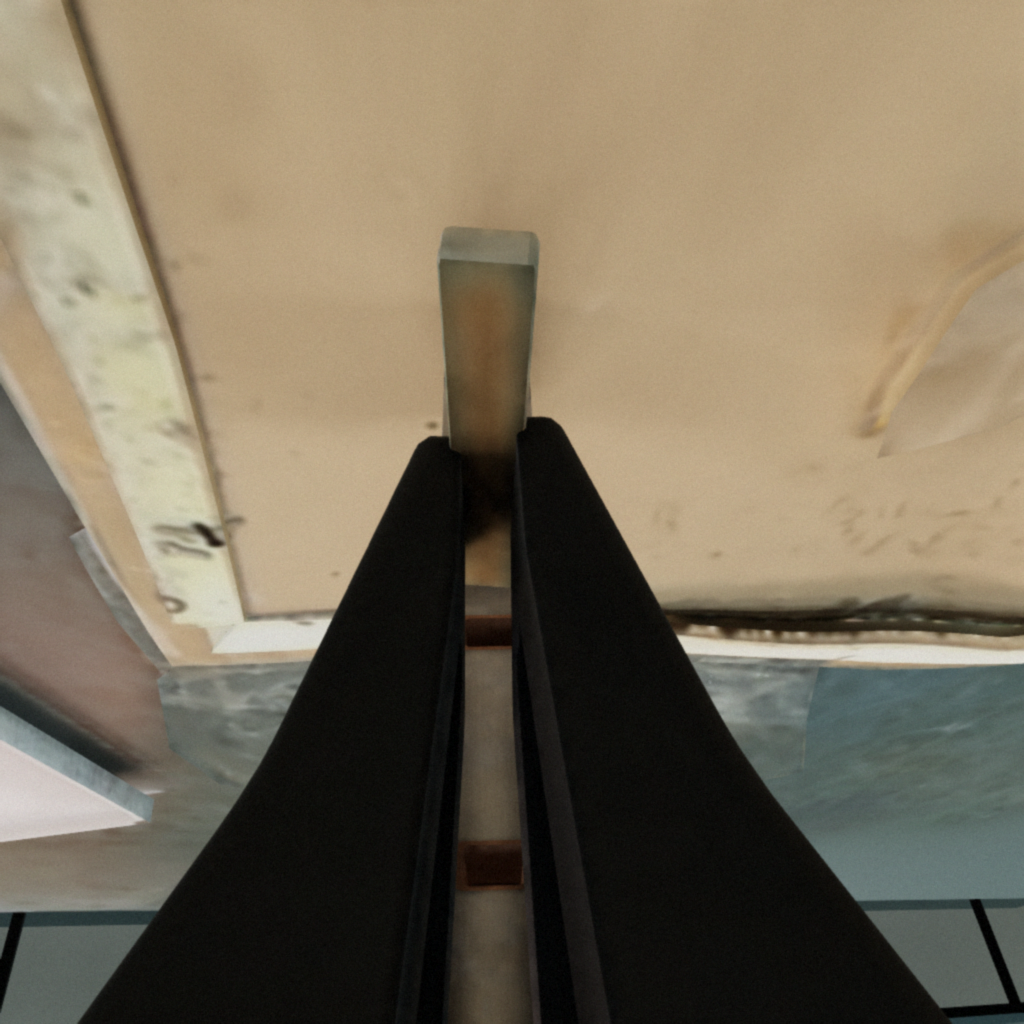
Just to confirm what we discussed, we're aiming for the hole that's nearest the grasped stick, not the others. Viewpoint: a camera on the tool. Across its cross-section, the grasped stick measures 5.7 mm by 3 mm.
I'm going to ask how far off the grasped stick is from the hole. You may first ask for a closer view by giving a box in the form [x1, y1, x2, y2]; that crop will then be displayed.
[320, 290, 690, 660]
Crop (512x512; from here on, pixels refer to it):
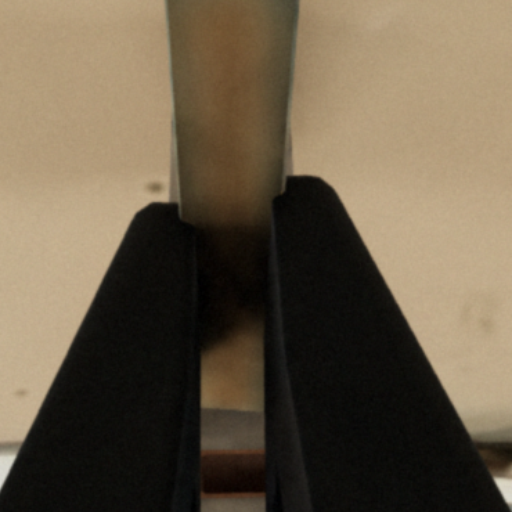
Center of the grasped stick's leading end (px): (231, 394)
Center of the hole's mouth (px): (236, 473)
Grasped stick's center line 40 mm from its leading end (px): (233, 3)
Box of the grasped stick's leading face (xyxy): [191, 373, 270, 415]
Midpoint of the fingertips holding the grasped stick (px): (231, 257)
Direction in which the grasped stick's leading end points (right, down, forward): [-0.03, 0.49, 0.87]
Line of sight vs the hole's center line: 28 degrees
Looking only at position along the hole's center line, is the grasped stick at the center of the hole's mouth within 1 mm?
No
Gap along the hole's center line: 11.9 mm
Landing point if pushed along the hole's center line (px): (233, 471)
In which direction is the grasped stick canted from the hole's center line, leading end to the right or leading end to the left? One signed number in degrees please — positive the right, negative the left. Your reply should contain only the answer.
-1
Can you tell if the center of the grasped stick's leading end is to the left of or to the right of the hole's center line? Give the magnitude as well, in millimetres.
Left, 0.3 mm
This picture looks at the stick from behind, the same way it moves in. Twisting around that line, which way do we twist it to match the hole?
Counterclockwise.
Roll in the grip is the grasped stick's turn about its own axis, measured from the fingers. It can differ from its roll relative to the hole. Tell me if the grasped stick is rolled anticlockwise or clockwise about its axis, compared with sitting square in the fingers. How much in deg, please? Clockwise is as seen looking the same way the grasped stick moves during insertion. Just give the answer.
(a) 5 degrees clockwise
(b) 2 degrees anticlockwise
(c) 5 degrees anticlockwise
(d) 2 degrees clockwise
a
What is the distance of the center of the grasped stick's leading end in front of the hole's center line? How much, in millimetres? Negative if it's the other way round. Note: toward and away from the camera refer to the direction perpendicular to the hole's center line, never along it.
-0.2
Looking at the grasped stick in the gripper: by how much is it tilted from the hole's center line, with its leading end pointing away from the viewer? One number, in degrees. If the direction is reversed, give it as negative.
7
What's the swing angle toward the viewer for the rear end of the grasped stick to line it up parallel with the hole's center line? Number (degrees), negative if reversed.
-7
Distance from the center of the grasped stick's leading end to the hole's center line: 0.4 mm
